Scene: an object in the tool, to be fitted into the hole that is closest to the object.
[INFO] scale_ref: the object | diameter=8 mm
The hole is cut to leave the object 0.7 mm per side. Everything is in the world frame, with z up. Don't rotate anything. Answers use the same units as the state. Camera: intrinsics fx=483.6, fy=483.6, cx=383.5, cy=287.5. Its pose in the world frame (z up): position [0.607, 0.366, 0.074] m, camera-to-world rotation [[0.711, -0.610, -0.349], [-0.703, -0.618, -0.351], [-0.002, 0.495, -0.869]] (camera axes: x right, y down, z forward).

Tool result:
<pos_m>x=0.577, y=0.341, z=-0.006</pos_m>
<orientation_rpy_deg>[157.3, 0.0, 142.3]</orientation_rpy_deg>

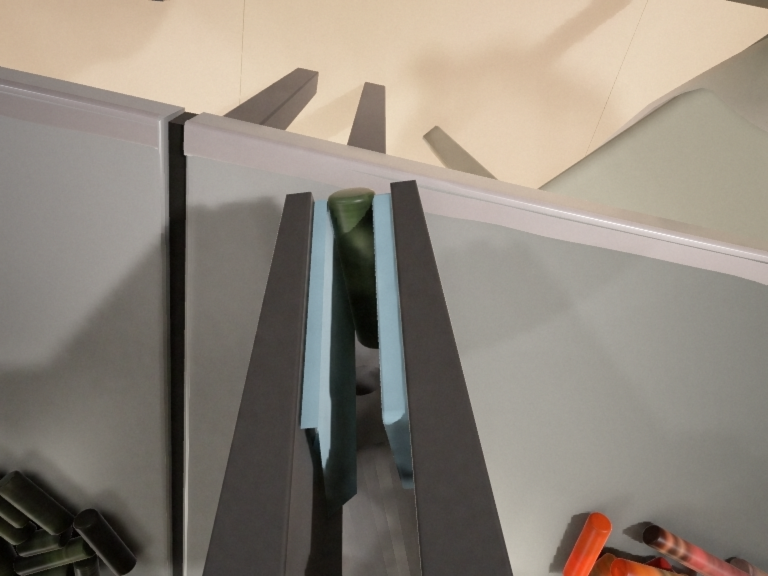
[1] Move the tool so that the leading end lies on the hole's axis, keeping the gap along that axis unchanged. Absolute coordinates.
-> x=0.573, y=0.344, z=-0.004
